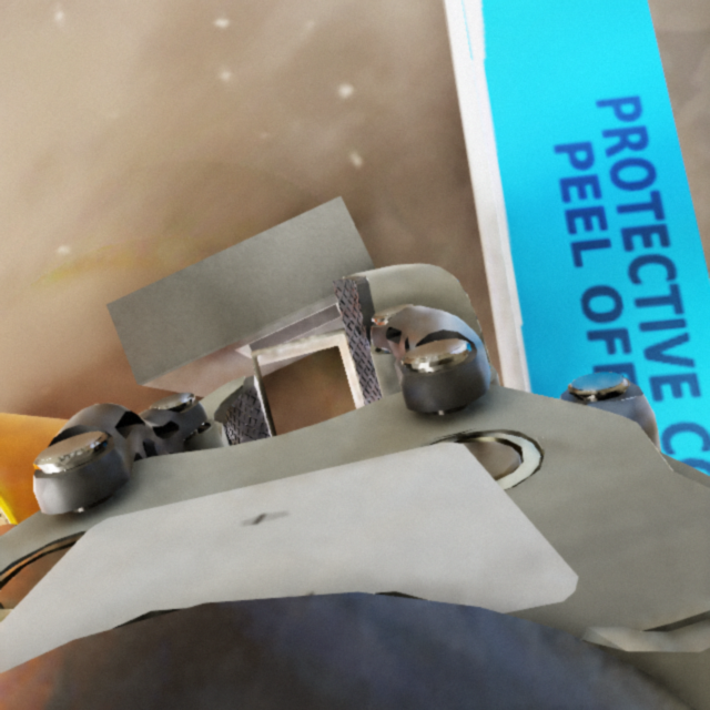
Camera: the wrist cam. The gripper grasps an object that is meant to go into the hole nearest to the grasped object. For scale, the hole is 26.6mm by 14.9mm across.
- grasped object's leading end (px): [298, 345]
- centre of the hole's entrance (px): [292, 331]
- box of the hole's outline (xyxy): [239, 304, 341, 356]
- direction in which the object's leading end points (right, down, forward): [-0.28, -0.94, 0.17]
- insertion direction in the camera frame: [-0.41, -0.90, 0.15]
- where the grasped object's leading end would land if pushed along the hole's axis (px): [292, 331]
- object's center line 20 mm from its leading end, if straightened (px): [329, 414]

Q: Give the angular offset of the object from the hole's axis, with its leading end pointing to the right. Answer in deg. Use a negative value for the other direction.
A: +8

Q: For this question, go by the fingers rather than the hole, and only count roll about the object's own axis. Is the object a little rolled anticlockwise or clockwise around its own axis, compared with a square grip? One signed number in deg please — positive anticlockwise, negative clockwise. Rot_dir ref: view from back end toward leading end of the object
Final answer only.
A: -10

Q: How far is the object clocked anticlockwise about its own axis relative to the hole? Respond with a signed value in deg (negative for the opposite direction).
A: -12
